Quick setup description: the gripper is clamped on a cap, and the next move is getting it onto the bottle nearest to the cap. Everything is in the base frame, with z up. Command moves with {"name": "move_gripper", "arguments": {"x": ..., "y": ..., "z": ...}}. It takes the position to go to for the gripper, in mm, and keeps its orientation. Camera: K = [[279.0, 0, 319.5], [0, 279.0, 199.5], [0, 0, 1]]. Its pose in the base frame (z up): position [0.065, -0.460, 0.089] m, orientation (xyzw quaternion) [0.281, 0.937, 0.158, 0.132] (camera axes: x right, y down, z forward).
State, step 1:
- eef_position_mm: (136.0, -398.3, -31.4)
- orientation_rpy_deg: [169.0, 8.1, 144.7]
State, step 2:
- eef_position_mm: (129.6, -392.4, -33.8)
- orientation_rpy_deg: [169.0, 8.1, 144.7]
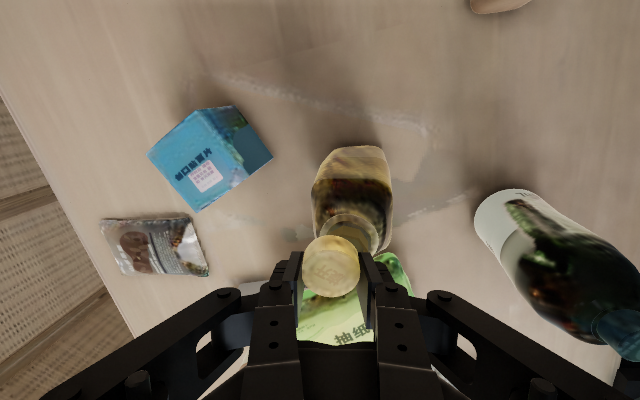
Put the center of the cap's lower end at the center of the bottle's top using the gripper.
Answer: {"name": "move_gripper", "arguments": {"x": 123.1, "y": -387.9, "z": -39.5}}
